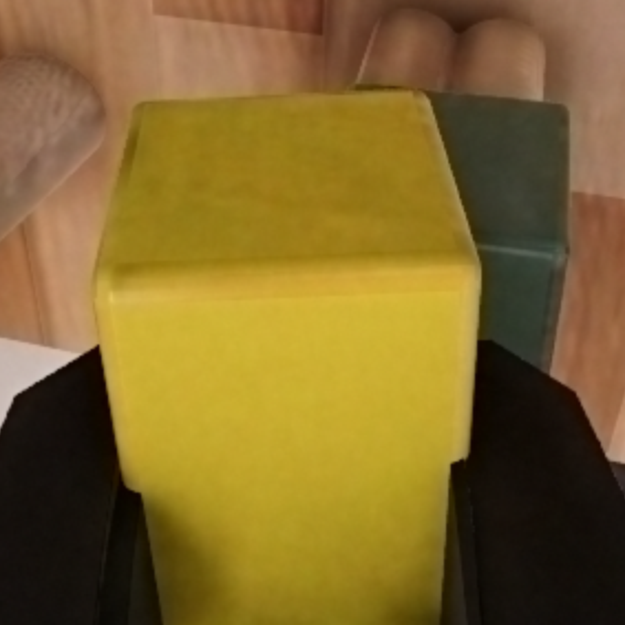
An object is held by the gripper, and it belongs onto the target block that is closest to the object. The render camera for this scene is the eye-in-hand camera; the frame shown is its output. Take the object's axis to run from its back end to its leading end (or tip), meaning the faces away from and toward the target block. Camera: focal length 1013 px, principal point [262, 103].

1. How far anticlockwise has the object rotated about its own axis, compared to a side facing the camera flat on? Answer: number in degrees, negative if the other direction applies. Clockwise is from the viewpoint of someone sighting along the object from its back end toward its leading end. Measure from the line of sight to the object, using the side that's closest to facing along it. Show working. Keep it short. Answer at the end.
Across its leading end, its midline runs from [160, 334] to [419, 324]
Square to the camera, that would run from [159, 334] to [419, 324]
So it's rolled about 0°
Final answer: 0

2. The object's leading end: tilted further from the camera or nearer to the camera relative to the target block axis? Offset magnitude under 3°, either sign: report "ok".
Further

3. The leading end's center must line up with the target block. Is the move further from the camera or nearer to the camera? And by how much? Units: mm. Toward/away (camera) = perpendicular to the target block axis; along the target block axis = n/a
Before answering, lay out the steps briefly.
Leading end at [289, 329], target block at [425, 327]
Gap along the axis ≈ 6.8 mm
Pushed straight on, it lands at [302, 287]
Its miss has a component of 7.7 px nearer to the camera
Scale that way ≈ 6.18 px/mm
Offset = 7.7 / 6.18 = 1.2 mm
Final answer: 1.2 mm further

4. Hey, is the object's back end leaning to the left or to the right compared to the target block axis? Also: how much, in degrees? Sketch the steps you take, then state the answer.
Leading end at [289, 329]
20 mm back along its center line: [295, 474]
If it were straight, that would be at [241, 482]
The difference has a component of 51.3 px to the right
At about 10.72 px/mm, that's 51.3 / 10.72 = 4.8 mm
Its back end leans asin(4.8 / 20) = 14° that way, so its leading end points to the left
Final answer: 14° right

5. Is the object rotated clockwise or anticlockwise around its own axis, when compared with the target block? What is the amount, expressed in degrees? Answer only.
1° anticlockwise

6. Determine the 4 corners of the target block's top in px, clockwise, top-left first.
[298, 214], [574, 251], [542, 432], [302, 390]

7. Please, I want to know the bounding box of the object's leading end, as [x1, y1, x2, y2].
[129, 81, 427, 520]

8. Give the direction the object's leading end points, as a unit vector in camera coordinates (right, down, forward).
[0.00, -0.48, 0.88]

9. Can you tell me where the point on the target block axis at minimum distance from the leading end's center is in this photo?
[417, 372]
